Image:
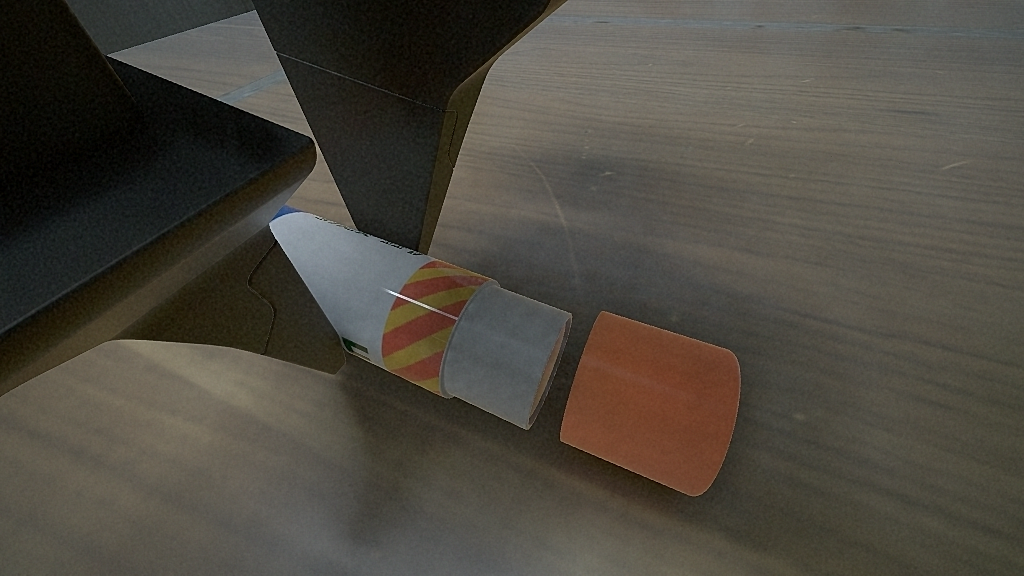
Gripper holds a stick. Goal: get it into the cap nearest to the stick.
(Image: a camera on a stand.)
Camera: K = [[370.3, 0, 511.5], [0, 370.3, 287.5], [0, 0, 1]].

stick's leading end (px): [551, 370]
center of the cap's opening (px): [583, 374]
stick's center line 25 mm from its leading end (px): [445, 326]
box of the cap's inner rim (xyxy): [561, 315, 601, 436]
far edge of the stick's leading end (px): [556, 372]
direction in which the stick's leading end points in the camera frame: [0.91, 0.33, -0.27]
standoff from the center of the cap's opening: 5.9 mm
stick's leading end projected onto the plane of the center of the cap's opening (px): [579, 381]
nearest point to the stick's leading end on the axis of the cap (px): [555, 364]
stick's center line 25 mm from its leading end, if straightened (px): [446, 332]
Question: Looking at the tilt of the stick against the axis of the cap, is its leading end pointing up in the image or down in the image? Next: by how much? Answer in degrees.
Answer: 2 degrees down
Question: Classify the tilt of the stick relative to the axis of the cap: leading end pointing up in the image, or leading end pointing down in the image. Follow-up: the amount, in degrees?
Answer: 2 degrees down
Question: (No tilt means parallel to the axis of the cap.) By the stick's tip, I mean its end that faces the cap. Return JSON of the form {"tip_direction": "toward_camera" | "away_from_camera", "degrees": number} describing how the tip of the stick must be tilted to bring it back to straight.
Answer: {"tip_direction": "toward_camera", "degrees": 4}
